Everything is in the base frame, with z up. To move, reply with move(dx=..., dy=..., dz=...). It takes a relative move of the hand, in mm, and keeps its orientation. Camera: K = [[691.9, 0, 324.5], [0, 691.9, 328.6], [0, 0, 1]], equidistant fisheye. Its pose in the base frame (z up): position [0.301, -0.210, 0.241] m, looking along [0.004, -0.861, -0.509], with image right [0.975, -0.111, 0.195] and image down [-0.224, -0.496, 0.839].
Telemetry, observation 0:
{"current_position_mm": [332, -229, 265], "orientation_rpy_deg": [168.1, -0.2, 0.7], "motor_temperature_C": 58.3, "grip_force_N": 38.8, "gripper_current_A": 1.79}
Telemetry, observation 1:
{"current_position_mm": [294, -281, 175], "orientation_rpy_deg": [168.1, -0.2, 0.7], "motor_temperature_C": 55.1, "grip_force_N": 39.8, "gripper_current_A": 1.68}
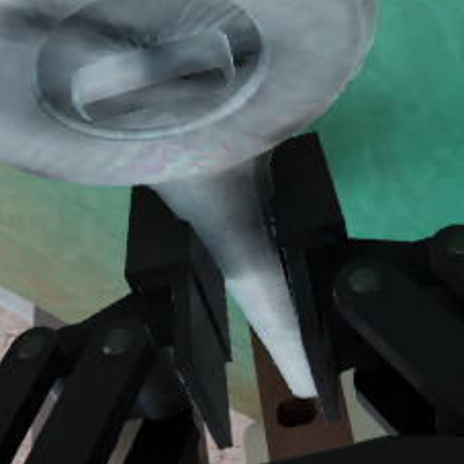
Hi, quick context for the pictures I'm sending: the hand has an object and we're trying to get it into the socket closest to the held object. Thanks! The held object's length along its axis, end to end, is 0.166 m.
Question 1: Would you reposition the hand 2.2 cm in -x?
move(dx=-22, dy=0, dz=0)

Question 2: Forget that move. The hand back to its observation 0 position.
move(dx=38, dy=52, dz=90)

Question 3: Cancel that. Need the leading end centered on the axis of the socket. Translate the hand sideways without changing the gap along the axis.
move(dx=-6, dy=0, dz=1)
